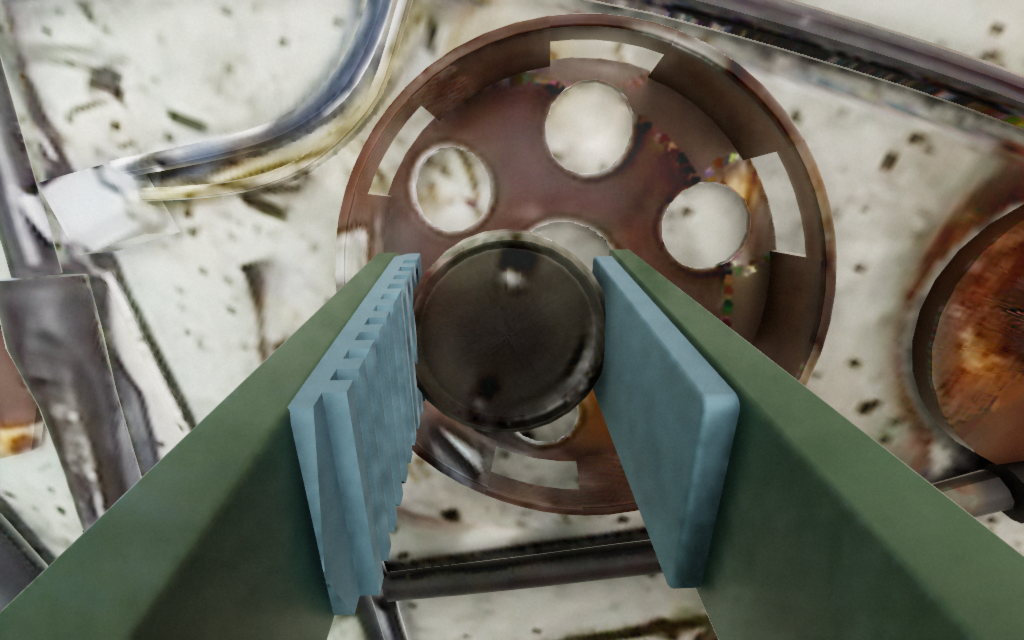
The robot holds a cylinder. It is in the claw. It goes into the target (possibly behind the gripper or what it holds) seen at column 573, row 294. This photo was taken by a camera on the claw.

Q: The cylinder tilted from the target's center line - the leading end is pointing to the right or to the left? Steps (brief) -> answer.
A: Leading end at [505, 321]
10 mm back along its center line: [506, 337]
If it were straight, that would be at [498, 335]
The difference has a component of 8.5 px to the right
At about 6.31 px/mm, that's 8.5 / 6.31 = 1.3 mm
Its tail end leans asin(1.3 / 10) = 7° that way, so its leading end points to the left
Answer: Left

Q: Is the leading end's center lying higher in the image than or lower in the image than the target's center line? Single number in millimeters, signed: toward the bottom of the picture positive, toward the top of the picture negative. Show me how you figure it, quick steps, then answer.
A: Leading end at [505, 321], target at [573, 294]
Gap along the axis ≈ 12.3 mm
Pushed straight in, it lands at [512, 307]
Its miss has a component of 14.3 px toward the bottom of the picture
Scale that way ≈ 4.88 px/mm
Offset = 14.3 / 4.88 = 2.9 mm
Answer: 2.9

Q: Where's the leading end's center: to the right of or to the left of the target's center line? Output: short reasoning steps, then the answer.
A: Leading end at [505, 321], target at [573, 294]
Gap along the axis ≈ 12.3 mm
Pushed straight in, it lands at [512, 307]
Its miss has a component of 60.8 px to the left
Scale that way ≈ 4.97 px/mm
Offset = 60.8 / 4.97 = 12.2 mm
Answer: Left
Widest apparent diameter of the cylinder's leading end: 183 px
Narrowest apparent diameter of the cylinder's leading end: 174 px
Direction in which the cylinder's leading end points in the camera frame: [-0.04, -0.25, 0.97]
